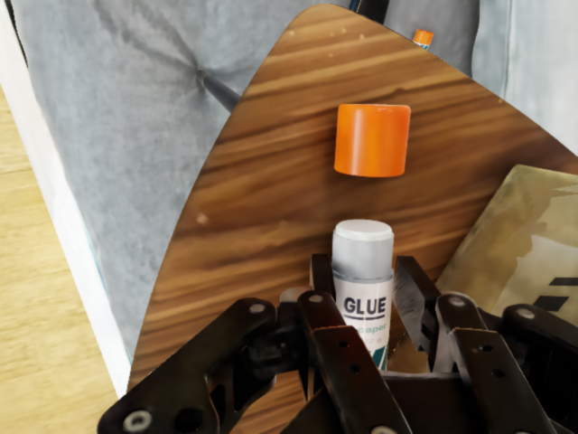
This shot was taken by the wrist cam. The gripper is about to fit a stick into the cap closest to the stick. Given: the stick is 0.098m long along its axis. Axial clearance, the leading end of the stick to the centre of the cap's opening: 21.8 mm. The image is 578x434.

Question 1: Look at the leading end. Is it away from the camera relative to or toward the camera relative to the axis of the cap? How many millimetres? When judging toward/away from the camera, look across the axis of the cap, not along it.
Unclear from this view: somewhere between 6 mm toward and 5 mm away. I'd look again from closer, or from another side.
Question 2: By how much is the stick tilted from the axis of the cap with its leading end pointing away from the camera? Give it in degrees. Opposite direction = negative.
+3
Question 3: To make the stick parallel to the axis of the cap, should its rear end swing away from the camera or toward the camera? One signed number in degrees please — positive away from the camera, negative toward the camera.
+3
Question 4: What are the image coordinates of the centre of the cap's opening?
(368, 170)
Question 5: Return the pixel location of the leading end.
(363, 225)
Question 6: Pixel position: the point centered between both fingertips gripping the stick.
(358, 274)
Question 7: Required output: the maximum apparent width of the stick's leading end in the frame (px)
56 px
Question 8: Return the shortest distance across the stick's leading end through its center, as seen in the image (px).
14 px
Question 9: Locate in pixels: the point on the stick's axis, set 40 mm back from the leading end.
(358, 315)
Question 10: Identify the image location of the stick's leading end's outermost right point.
(392, 226)
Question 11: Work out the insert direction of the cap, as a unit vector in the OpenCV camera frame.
[0.02, -0.96, -0.29]
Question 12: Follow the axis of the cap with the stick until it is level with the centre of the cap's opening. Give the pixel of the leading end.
(368, 171)
